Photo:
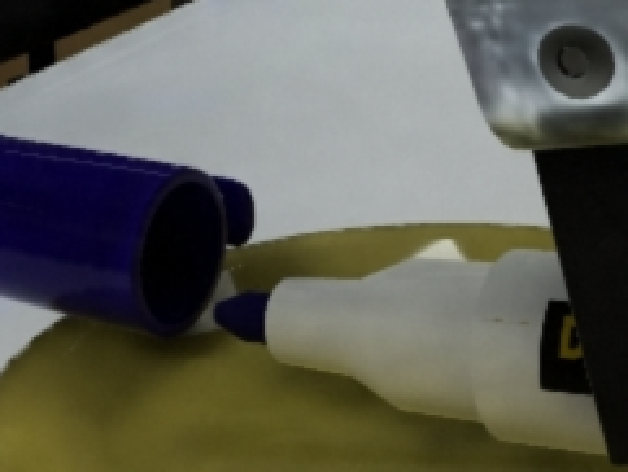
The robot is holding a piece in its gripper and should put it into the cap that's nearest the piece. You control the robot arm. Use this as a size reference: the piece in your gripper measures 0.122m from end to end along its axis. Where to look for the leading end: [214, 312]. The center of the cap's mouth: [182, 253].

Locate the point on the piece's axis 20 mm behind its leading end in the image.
[418, 334]

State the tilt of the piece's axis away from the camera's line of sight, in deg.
56

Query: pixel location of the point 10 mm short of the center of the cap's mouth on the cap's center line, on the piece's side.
[276, 273]

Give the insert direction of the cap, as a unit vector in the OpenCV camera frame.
[-0.81, -0.11, 0.57]

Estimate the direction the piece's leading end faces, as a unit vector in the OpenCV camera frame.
[-0.79, 0.00, 0.61]

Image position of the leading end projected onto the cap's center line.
[244, 266]

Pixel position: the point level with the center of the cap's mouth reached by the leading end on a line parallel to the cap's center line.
[151, 298]

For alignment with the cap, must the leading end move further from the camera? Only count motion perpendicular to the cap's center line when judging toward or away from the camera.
yes

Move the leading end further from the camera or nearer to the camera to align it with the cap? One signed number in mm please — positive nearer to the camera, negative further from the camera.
-3.5

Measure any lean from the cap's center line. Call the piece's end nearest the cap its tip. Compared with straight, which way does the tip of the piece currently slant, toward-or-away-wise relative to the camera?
Away from the camera

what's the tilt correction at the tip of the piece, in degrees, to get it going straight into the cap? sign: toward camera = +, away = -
+3°

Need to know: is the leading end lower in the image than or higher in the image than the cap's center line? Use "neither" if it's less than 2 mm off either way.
lower

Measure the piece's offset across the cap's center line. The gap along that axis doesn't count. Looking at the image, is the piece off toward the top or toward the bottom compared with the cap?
It's off toward the bottom of the image.

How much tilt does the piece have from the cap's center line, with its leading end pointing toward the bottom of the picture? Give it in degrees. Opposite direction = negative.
6

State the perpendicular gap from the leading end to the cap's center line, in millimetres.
5.7
